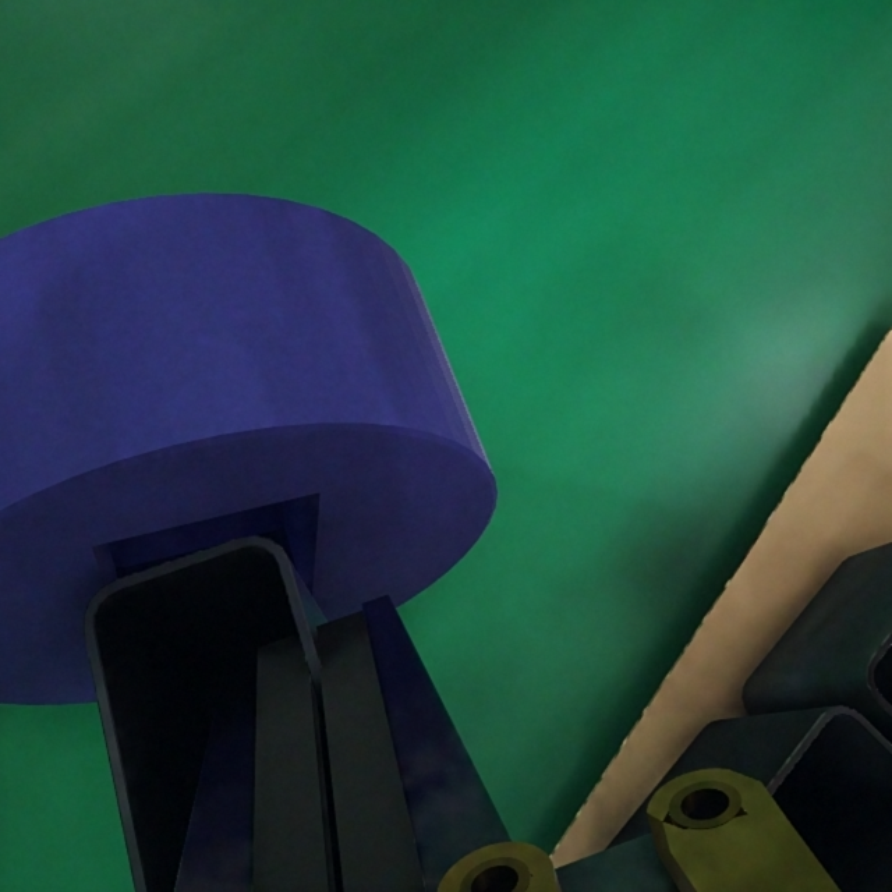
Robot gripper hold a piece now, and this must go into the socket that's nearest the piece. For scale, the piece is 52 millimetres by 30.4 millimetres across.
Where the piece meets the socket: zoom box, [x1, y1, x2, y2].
[0, 310, 480, 790]
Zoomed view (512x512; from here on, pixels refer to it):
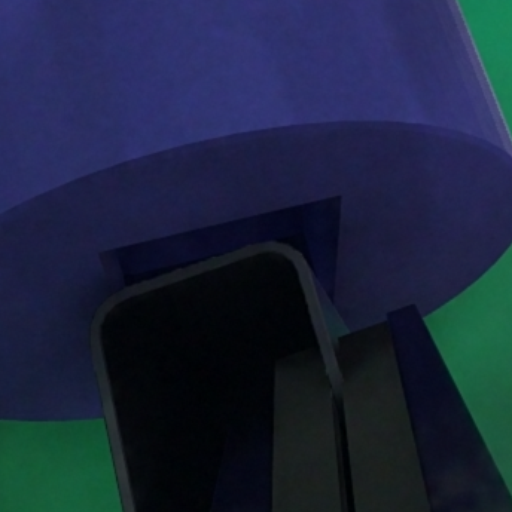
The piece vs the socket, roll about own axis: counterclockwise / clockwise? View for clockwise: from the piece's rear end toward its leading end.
Counterclockwise
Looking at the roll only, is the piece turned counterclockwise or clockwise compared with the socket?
Counterclockwise
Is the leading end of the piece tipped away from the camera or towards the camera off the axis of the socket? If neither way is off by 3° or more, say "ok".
ok
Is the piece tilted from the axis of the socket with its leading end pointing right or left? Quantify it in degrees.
0°
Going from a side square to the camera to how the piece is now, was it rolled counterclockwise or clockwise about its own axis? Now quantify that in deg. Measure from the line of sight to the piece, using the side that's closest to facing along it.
Counterclockwise, 10°
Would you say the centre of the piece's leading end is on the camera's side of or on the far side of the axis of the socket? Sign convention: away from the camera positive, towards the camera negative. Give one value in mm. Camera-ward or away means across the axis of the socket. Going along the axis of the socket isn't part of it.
3.2
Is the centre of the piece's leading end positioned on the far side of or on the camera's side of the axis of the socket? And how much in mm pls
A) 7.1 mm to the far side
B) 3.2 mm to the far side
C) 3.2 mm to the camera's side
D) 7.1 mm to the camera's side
B
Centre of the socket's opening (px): (233, 298)
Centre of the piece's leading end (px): (237, 317)
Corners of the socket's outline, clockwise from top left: (97, 252), (341, 194), (331, 330), (145, 381)
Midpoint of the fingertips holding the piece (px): (354, 407)
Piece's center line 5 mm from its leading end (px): (245, 346)
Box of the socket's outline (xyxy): [97, 194, 341, 381]
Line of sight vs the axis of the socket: 68°
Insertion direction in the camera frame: [-0.32, -0.85, 0.43]
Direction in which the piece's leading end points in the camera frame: [-0.32, -0.85, 0.41]
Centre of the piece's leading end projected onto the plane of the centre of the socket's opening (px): (234, 305)
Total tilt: 1°
